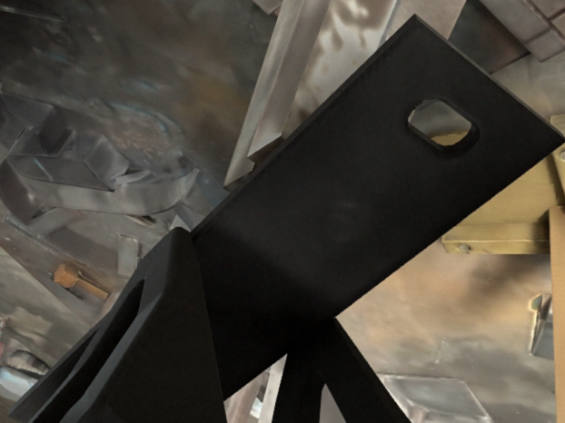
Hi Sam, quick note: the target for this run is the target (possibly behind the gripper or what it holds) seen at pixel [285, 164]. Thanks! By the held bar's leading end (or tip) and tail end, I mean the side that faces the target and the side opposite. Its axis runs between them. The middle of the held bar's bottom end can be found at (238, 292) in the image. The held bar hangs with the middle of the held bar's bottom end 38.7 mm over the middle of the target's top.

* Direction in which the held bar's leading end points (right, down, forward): [-0.02, -0.63, 0.78]
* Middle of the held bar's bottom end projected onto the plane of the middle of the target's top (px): (286, 172)
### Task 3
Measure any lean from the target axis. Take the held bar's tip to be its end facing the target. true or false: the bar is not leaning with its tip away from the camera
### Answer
false
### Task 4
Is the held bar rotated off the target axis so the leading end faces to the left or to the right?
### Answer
Left
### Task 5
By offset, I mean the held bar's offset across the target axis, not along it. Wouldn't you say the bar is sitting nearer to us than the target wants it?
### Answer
No
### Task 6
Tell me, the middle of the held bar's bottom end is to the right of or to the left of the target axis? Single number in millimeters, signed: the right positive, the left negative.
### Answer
+1
